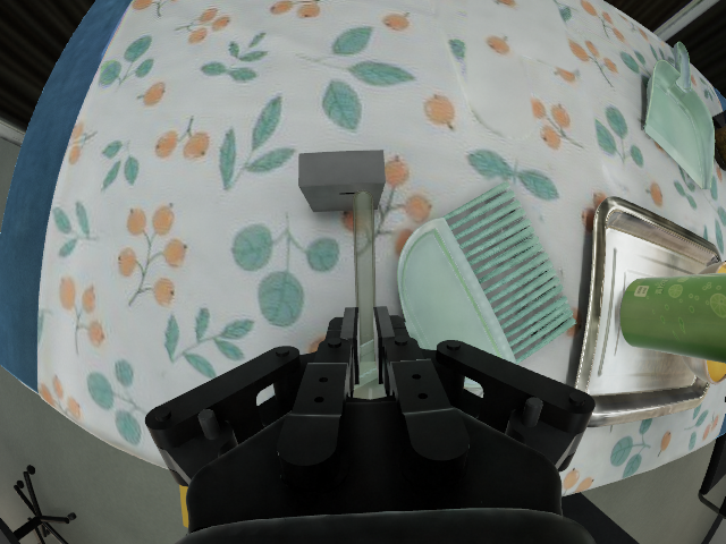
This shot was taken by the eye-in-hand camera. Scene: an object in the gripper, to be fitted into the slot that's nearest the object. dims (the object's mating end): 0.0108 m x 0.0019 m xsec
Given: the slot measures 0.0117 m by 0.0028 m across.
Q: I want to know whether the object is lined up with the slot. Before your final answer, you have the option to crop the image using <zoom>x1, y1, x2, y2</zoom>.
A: <zoom>310, 140, 430, 260</zoom>
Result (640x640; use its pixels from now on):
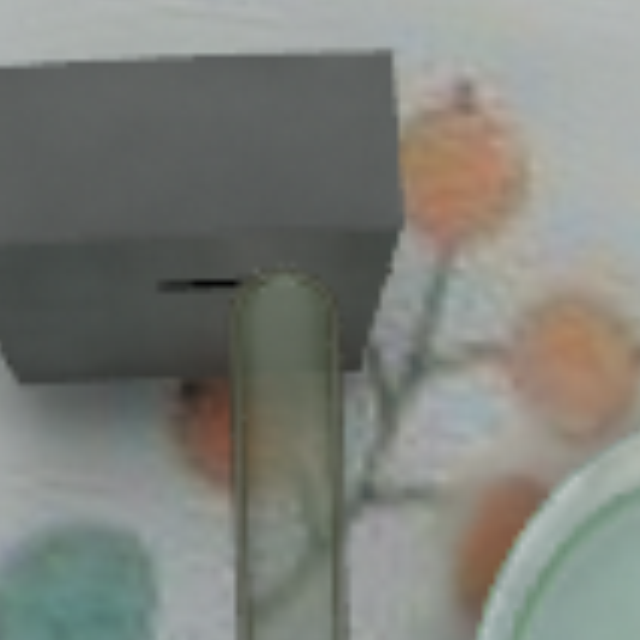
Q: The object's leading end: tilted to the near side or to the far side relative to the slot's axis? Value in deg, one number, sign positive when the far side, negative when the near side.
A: -1
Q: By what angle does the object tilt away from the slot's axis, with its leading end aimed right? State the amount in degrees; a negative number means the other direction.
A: 1
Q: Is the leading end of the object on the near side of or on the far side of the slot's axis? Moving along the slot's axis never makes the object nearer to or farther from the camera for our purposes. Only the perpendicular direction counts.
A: Near side
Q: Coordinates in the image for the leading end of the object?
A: (282, 267)
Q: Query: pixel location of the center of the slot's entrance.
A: (216, 284)
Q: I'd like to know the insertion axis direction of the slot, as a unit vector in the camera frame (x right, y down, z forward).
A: [-0.04, -1.00, 0.04]
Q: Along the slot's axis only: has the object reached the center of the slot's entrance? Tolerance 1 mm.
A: Yes
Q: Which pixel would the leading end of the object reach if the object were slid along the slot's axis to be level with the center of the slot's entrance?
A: (282, 267)
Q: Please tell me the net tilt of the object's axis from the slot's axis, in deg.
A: 1
